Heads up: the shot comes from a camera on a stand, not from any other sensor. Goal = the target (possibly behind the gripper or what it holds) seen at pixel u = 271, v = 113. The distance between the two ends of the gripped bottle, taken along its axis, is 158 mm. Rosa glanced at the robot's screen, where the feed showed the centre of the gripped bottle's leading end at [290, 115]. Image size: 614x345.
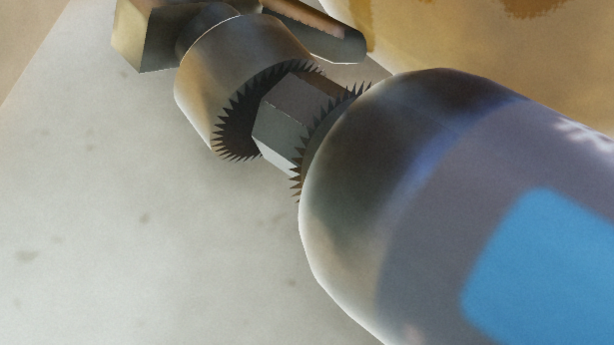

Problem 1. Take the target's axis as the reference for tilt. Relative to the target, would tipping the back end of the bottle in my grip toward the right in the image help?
No
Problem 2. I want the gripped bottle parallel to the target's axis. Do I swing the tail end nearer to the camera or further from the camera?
Further
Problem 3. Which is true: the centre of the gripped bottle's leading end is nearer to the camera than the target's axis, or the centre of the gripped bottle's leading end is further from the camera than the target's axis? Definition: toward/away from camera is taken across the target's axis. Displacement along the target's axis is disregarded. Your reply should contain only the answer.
Nearer
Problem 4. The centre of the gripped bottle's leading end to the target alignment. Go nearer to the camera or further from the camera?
Further
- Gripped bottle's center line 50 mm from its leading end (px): [480, 235]
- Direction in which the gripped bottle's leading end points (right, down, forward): [-0.69, -0.43, 0.58]
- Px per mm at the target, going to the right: 4.7
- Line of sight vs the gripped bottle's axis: 51°
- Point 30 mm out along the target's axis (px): [353, 213]
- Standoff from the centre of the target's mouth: 5.2 mm
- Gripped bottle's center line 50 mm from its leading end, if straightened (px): [443, 298]
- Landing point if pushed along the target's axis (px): [276, 98]
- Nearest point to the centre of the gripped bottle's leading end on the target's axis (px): [284, 129]
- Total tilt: 17°
